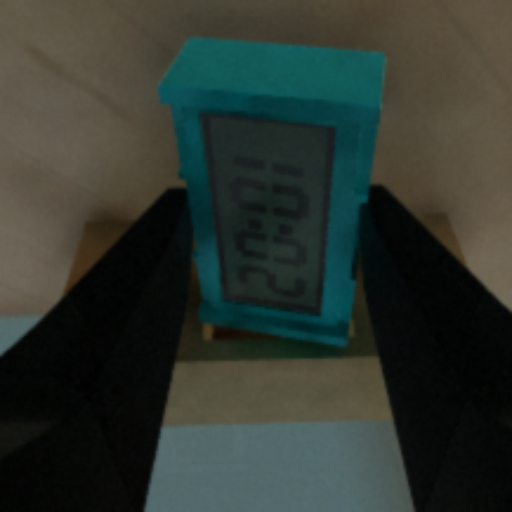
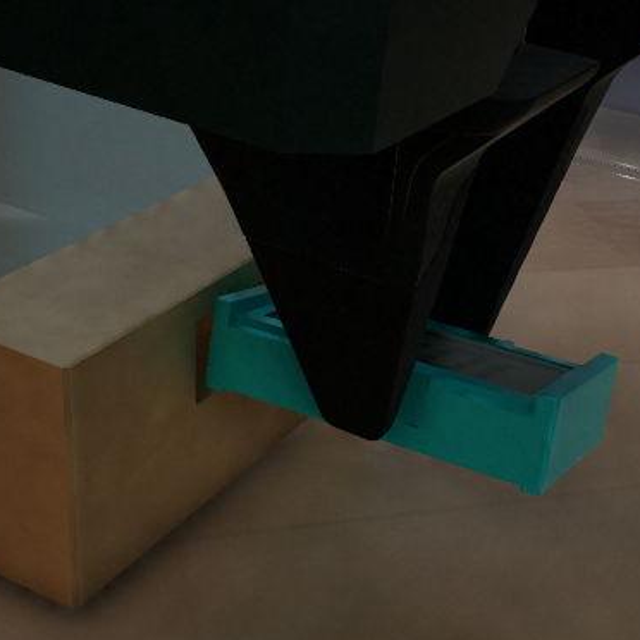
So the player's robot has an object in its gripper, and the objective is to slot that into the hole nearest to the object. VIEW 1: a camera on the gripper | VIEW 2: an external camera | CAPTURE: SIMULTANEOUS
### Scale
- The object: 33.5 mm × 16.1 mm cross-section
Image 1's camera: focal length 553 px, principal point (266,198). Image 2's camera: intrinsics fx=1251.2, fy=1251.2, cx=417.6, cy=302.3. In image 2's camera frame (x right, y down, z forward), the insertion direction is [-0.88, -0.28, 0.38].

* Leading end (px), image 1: (277,305)
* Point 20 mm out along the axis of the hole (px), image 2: (346,359)
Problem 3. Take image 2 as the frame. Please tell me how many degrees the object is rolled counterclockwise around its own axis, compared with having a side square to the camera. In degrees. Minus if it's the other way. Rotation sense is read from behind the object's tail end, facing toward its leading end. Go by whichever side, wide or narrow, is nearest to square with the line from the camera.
+18.4
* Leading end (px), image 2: (260,325)
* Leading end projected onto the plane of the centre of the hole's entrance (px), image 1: (277,310)
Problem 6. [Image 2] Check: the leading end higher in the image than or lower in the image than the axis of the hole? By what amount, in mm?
Higher, 0.7 mm
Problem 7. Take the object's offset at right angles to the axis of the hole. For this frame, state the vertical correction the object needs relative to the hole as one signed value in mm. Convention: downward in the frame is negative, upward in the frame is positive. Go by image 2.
-0.7 mm
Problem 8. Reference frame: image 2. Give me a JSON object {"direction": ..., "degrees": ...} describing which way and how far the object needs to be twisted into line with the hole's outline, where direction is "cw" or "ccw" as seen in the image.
{"direction": "ccw", "degrees": 13.4}
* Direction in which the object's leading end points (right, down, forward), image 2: [-0.89, -0.25, 0.38]
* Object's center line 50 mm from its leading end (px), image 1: (276,131)
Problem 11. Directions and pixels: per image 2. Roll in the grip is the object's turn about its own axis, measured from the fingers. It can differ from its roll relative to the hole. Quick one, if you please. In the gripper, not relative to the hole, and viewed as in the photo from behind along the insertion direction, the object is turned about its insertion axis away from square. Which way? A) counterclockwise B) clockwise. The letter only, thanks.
B
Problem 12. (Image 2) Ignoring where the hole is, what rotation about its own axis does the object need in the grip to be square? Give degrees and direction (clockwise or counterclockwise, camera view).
11.4° counterclockwise
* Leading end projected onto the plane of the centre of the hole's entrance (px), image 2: (252,322)
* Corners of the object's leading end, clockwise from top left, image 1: (217,269), (353,289), (346,348), (198,323)
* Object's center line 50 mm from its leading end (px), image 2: (513,402)
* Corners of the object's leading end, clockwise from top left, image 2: (214,296), (312,271), (300,350), (202,386)
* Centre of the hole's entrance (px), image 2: (252,326)
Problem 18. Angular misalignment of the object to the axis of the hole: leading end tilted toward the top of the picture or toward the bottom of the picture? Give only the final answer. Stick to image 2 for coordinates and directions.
Down
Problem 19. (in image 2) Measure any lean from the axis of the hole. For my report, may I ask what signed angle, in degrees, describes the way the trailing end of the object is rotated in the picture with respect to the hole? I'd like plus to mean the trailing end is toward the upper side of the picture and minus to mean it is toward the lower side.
+1.8°
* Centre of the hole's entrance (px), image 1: (277,307)
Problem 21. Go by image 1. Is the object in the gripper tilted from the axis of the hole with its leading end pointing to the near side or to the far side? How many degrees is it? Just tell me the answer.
Far side, 1.6 degrees
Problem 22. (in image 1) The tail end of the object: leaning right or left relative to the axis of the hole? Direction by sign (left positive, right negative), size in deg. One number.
+0.8
